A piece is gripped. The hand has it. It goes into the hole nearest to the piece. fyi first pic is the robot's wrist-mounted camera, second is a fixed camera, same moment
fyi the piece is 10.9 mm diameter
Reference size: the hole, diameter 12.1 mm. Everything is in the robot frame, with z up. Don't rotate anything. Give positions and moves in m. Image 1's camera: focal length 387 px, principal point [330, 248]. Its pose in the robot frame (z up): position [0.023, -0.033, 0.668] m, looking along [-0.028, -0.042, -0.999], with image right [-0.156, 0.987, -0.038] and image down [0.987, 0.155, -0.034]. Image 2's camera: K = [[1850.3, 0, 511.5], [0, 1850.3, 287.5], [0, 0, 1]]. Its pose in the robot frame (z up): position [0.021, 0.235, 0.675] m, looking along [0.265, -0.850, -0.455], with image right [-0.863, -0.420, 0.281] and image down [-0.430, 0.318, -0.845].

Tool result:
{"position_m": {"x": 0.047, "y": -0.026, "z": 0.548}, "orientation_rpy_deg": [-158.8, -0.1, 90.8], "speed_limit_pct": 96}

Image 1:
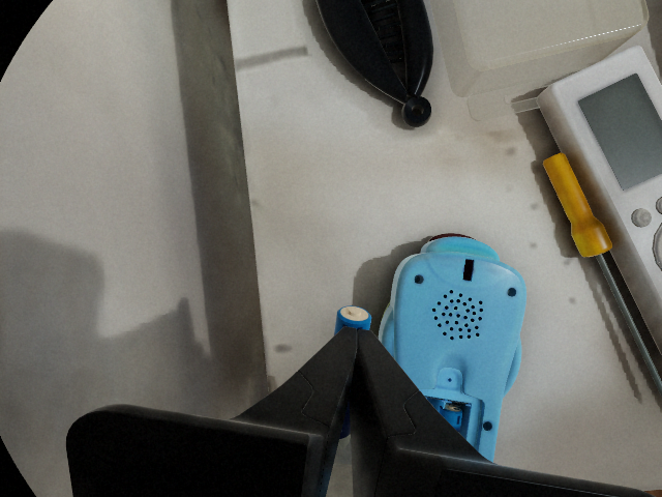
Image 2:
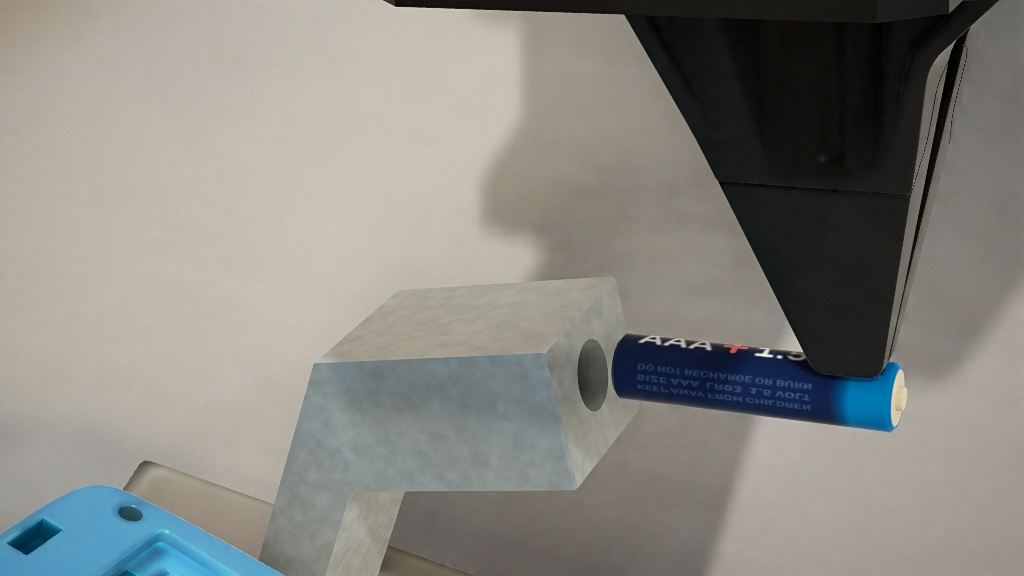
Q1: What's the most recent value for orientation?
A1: [-158.8, -0.1, 90.8]

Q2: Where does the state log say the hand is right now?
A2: {"x": 0.047, "y": -0.026, "z": 0.548}

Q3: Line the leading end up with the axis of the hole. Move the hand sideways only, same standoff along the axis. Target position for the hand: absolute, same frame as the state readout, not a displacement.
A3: {"x": 0.046, "y": -0.026, "z": 0.547}
